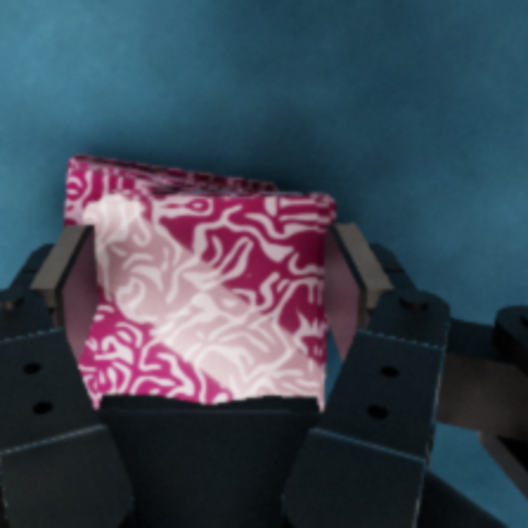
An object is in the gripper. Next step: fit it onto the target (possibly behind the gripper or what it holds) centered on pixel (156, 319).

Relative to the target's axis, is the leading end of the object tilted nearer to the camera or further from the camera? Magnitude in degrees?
Further, 16°
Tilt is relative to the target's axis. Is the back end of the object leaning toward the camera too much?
Yes
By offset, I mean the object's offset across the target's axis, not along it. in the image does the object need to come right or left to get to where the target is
left
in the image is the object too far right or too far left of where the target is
too far right
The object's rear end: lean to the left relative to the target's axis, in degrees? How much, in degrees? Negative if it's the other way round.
-1
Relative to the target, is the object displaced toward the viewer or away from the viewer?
Toward the viewer
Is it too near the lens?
Yes
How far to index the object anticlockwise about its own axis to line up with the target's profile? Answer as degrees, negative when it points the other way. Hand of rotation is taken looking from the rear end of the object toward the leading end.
-10
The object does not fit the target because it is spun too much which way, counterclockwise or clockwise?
counterclockwise
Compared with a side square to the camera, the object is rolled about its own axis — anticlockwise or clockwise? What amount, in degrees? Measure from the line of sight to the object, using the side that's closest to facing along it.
Clockwise, 2°
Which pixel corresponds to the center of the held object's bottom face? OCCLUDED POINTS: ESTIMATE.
(214, 352)
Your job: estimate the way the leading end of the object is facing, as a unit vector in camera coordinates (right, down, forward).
[0.05, -0.22, 0.97]
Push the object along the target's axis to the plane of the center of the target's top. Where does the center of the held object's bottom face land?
(217, 320)
